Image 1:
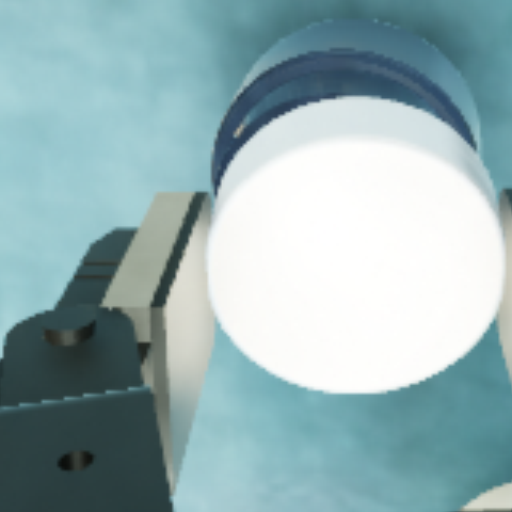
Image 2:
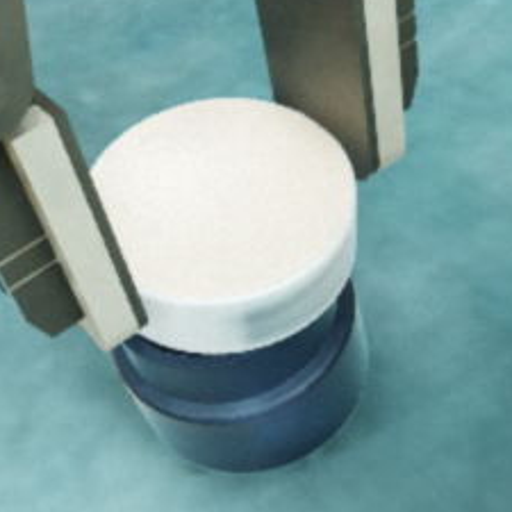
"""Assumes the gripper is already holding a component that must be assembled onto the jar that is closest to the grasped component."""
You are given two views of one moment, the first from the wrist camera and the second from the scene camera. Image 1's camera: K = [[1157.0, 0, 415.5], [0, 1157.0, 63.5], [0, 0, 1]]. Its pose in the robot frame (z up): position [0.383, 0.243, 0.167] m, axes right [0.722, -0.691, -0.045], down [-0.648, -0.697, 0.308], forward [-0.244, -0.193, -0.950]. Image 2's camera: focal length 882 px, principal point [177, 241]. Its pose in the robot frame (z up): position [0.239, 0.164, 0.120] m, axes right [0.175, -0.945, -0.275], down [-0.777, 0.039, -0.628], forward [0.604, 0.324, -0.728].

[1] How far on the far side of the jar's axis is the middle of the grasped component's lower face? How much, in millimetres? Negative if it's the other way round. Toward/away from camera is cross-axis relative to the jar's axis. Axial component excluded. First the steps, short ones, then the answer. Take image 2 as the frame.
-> Image 2: leading end at [223, 243], jar at [211, 268]
Image 1: leading end at [357, 225], jar at [337, 211]
Let g be the gap along the axis, d the offset away from image 2's camera, and s the offset to the right in image 2
s ≈ 3.1 mm
In image 2 it looks 2.9 mm out along the axis: 0.65 g + 0.76 d - 0.01 s = 2.9
In image 1 it looks 1.2 mm out along the axis: 0.44 g - 0.89 d + 0.11 s = 1.2
Solving: g = 3.6 mm, d = 0.8 mm
Final answer: 0.8

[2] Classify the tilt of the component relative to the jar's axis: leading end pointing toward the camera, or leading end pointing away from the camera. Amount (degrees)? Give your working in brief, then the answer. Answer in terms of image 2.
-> Leading end at [223, 243]
10 mm back along its center line: [215, 199]
If it were straight, that would be at [206, 200]
The difference has a component of 2.5 px toward the camera
At about 4.87 px/mm, that's 2.5 / 4.87 = 0.5 mm
Its back end leans asin(0.5 / 10) = 3° that way, so its leading end points away from the camera
Final answer: Away, 3°

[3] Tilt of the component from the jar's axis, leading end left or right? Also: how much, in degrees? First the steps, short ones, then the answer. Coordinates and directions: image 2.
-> Leading end at [223, 243]
10 mm back along its center line: [215, 199]
If it were straight, that would be at [206, 200]
The difference has a component of 8.2 px right
At about 6.89 px/mm, that's 8.2 / 6.89 = 1.2 mm
Its back end leans asin(1.2 / 10) = 7° that way, so its leading end points left
Final answer: Left, 7°

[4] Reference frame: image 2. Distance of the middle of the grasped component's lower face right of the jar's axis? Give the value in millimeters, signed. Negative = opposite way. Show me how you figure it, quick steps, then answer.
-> Leading end at [223, 243], jar at [211, 268]
Gap along the axis ≈ 3.5 mm
Pushed straight on, it lands at [228, 257]
Its miss has a component of 20.1 px right
Scale that way ≈ 6.39 px/mm
Offset = 20.1 / 6.39 = 3.1 mm
Final answer: 3.1

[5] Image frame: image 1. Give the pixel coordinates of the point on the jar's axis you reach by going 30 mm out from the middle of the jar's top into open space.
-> [309, 319]

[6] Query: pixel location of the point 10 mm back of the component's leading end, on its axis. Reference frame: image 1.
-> [357, 264]

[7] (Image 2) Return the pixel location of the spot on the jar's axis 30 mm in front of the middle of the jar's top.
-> [154, 130]

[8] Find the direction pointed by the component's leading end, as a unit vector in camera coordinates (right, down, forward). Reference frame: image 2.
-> [0.15, 0.63, 0.76]

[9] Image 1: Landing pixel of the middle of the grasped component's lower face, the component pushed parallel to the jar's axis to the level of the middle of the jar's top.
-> [359, 214]

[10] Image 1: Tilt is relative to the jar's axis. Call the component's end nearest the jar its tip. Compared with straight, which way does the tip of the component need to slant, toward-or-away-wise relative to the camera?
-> Away from the camera

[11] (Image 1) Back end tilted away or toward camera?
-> away

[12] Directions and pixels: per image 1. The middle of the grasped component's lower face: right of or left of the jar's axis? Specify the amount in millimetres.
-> Right, 3.2 mm

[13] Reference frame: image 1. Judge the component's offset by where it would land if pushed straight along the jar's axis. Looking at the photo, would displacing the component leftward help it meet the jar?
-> Yes
